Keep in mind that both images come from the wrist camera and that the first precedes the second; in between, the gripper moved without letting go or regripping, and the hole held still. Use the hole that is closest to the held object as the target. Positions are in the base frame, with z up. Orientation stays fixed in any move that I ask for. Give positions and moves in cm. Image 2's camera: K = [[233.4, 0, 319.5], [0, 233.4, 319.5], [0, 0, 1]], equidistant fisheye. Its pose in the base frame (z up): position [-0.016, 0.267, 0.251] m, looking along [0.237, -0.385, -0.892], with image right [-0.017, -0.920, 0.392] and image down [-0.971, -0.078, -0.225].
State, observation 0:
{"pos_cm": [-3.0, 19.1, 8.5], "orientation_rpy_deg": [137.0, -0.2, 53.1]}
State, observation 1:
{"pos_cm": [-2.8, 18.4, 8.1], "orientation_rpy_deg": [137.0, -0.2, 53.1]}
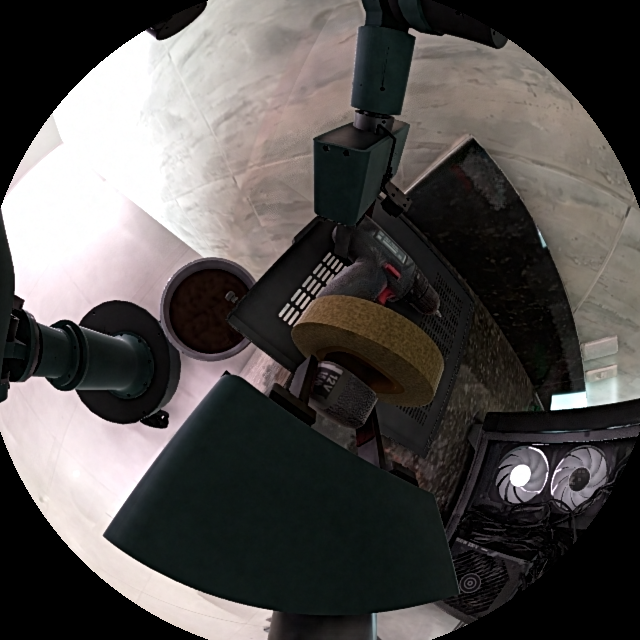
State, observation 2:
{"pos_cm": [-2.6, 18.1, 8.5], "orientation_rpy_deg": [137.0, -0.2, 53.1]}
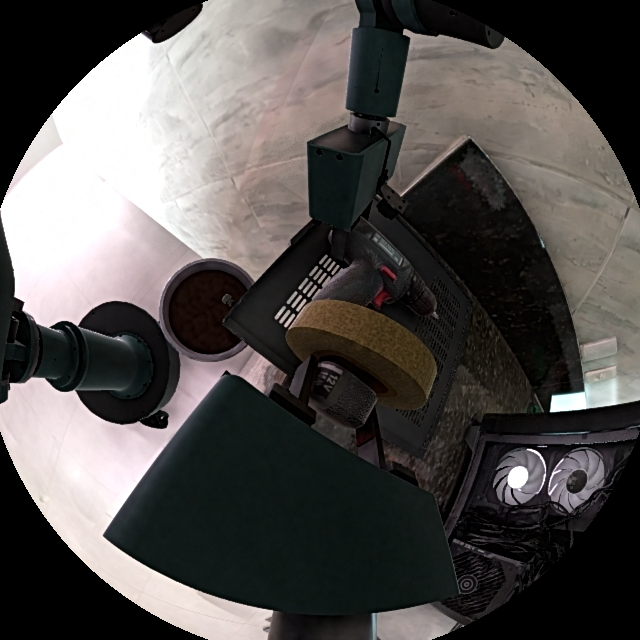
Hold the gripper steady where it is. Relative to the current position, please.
[0.0, 0.0, 0.0]
